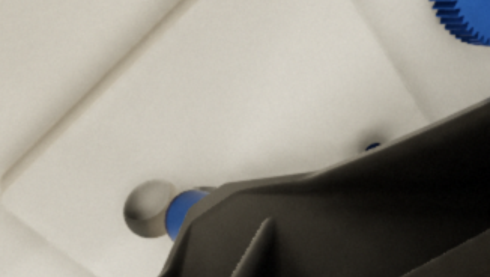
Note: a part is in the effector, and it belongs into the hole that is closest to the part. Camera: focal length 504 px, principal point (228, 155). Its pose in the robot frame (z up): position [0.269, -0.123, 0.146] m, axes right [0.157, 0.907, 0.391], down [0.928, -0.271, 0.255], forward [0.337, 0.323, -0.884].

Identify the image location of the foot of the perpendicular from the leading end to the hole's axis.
(157, 213)

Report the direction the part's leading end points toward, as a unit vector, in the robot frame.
[0.20, -0.14, -0.97]

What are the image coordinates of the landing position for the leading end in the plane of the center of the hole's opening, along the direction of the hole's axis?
(187, 214)

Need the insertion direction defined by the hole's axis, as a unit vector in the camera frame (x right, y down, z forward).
[-0.39, -0.26, 0.88]

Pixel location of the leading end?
(191, 218)

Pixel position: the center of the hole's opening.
(154, 209)

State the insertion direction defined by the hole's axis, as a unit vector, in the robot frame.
[0.00, 0.00, -1.00]

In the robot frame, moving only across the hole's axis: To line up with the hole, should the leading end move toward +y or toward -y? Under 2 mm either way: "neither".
-y

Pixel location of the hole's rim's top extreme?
(153, 179)

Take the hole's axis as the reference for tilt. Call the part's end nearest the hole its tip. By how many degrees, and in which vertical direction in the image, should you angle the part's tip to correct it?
13° up

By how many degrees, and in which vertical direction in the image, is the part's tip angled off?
13° down

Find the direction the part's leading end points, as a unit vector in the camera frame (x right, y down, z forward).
[-0.47, -0.02, 0.88]

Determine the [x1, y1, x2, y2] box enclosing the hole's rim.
[123, 180, 184, 238]

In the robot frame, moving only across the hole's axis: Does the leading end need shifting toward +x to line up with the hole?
no

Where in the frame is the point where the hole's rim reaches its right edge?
(184, 204)

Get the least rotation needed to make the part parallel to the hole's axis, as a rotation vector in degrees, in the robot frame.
[8, 12, 0]

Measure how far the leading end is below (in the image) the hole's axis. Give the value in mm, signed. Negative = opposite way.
3.0

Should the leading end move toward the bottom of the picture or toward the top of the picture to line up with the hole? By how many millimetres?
up, 3.0 mm

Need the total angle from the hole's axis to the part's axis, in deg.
14°
